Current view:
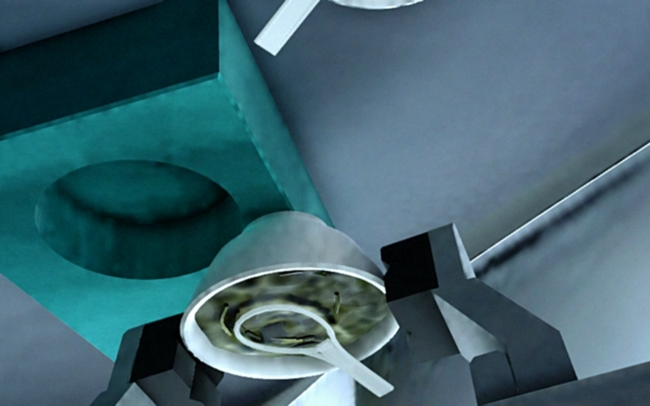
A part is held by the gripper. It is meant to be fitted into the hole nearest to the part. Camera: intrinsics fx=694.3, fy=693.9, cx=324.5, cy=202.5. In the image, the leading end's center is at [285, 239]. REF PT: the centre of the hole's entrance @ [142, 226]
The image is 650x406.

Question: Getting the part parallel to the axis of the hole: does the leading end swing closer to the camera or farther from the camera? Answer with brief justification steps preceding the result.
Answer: If it were straight, the part would be seen about 55° from end-on
It's seen about 53° from end-on
Its tail end leans 55 - 53 = 2° closer to the camera, so its leading end points farther from the camera
Final answer: Closer
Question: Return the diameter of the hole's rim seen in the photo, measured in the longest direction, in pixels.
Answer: 208
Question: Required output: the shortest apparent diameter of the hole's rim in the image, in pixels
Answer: 119
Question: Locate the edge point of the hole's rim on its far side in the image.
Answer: [149, 279]
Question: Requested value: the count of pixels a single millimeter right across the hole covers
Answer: 4.9
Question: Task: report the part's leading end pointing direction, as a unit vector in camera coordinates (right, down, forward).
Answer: [-0.11, -0.76, 0.64]
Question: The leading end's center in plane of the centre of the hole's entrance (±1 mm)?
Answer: No
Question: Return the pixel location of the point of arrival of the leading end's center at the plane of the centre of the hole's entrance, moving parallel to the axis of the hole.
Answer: [284, 223]
